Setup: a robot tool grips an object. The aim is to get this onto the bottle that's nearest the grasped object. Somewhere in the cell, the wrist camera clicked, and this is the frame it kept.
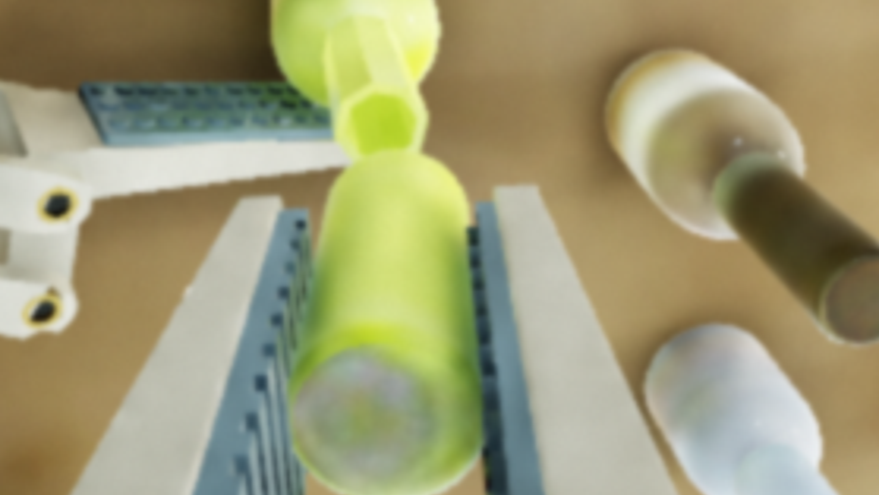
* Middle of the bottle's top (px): (381, 126)

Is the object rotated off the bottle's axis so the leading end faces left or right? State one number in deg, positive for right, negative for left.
8
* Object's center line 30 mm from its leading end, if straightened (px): (439, 370)
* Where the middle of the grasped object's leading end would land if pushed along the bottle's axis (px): (380, 149)

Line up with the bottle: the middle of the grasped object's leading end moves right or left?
Right

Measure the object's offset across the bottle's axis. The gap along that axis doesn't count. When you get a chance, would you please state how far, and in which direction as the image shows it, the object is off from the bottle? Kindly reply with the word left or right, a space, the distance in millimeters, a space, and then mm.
left 0.9 mm
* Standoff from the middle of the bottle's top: 18.0 mm
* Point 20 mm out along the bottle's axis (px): (400, 193)

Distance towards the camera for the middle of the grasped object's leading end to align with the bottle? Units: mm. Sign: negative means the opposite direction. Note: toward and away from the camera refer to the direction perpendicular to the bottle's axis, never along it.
3.3
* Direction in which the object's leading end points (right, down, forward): [0.05, -0.27, 0.96]
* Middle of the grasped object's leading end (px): (397, 211)
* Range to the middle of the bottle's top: 13.3 cm
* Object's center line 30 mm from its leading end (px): (388, 372)
